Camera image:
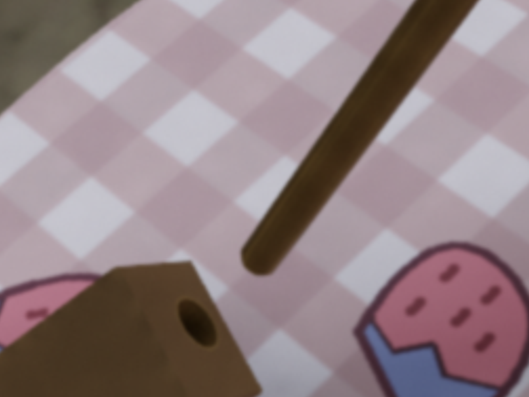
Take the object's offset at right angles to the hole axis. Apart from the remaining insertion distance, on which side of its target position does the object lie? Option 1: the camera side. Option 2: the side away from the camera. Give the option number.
1

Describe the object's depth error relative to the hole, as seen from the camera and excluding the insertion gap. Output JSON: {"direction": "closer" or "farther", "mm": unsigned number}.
{"direction": "closer", "mm": 7.0}

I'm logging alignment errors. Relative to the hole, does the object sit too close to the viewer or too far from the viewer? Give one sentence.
It sits too close to the viewer.

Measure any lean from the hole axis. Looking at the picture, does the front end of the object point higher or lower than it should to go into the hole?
lower

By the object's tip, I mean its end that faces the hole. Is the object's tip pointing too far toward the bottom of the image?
Yes

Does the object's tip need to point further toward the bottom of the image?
No

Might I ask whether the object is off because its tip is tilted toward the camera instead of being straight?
No

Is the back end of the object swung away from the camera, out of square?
No
